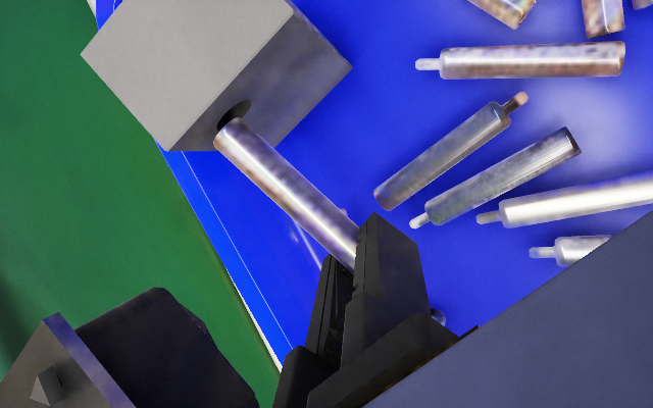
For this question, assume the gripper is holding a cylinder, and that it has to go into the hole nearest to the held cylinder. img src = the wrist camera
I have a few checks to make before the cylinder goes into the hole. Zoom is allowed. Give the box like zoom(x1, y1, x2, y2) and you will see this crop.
zoom(170, 70, 340, 240)
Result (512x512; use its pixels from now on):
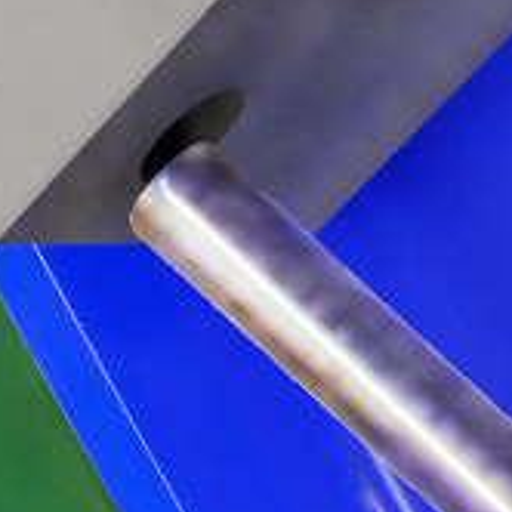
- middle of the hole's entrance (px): x=193, y=136
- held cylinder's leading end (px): x=167, y=182
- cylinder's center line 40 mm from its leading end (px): x=489, y=478
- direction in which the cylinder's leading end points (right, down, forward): [-0.74, -0.68, -0.02]
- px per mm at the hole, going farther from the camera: 3.5
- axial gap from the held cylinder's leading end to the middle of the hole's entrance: 2.7 mm
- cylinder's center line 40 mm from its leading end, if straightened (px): x=460, y=508
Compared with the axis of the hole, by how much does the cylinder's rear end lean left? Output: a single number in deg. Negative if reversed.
-5
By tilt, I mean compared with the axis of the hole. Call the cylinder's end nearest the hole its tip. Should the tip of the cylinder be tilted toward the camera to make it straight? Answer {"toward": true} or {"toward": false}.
{"toward": false}
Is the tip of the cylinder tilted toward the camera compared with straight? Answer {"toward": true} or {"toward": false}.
{"toward": true}
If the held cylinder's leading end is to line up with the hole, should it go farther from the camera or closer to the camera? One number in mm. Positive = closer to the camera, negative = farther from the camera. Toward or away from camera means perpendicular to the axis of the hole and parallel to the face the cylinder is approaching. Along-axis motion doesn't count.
-3.1
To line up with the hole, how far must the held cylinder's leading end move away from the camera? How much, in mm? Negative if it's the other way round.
3.1
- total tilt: 7°
